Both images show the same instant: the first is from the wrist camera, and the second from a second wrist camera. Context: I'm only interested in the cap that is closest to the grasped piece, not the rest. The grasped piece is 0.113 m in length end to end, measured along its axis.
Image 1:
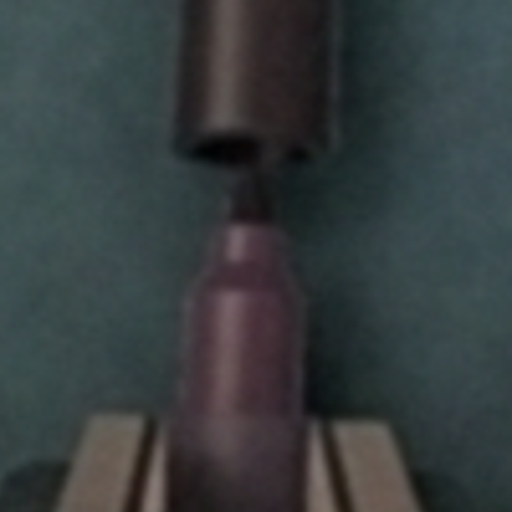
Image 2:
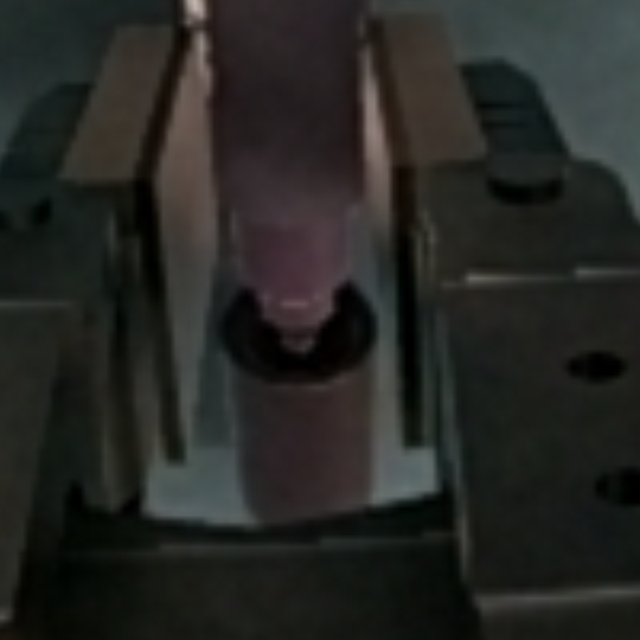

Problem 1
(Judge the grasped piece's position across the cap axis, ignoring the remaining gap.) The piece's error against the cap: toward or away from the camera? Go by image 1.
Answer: Toward
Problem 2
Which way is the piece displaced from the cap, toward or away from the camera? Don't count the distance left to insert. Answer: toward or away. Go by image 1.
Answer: toward
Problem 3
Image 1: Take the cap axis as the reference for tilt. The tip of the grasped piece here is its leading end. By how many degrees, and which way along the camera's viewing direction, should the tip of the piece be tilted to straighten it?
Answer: 3° away from the camera
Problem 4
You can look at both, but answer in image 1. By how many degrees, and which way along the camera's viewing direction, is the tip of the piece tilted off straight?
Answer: 3° toward the camera
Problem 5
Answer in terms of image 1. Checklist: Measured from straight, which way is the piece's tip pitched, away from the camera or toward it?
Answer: The tip is pitched 3° toward the camera.
